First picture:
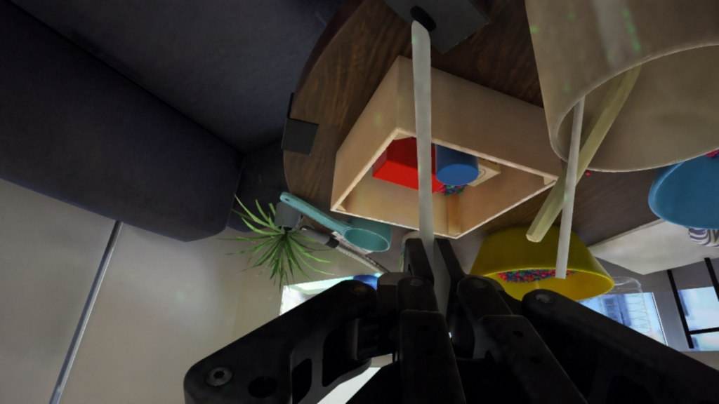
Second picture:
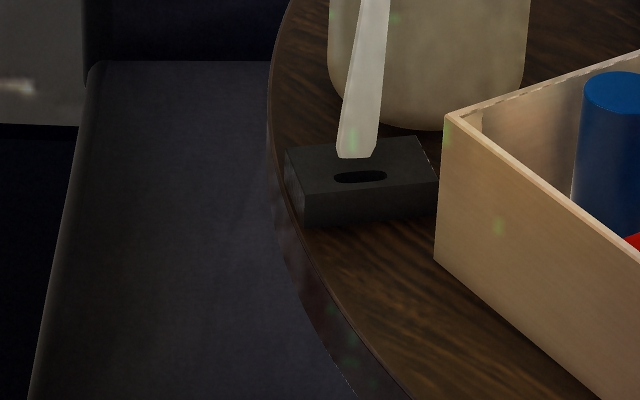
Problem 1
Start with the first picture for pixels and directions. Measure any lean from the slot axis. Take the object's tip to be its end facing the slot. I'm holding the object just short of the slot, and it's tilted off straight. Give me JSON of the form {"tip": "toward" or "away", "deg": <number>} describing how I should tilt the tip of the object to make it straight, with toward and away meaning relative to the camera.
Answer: {"tip": "away", "deg": 4.0}

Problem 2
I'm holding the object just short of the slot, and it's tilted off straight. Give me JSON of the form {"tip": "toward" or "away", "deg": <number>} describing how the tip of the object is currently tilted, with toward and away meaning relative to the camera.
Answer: {"tip": "toward", "deg": 4.0}

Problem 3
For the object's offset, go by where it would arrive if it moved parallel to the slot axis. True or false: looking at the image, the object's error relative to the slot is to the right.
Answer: False

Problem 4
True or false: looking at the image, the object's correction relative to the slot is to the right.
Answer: True

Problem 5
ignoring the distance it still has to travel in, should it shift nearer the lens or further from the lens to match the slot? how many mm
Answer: further from the lens, 2.2 mm

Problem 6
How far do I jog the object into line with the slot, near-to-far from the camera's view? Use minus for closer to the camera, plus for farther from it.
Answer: +2.2 mm
